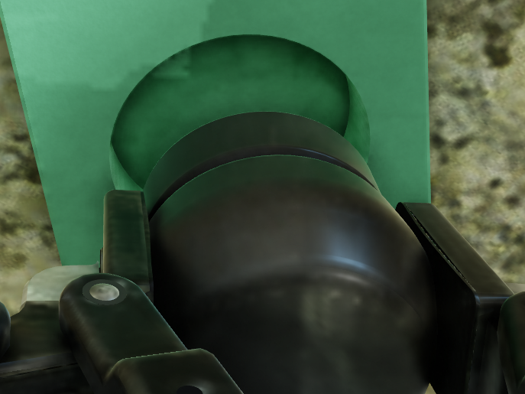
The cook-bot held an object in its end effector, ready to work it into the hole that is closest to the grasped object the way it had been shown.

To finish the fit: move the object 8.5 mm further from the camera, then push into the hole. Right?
No. That move goes the wrong way. Move the object 8.5 mm nearer to the camera. Then slide it straight in.
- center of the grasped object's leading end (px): (256, 213)
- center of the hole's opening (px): (239, 154)
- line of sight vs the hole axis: 33.7 deg
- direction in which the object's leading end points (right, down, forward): [0.01, -0.43, 0.90]
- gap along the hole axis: 9.1 mm
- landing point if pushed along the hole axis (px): (249, 187)
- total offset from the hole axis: 8.5 mm
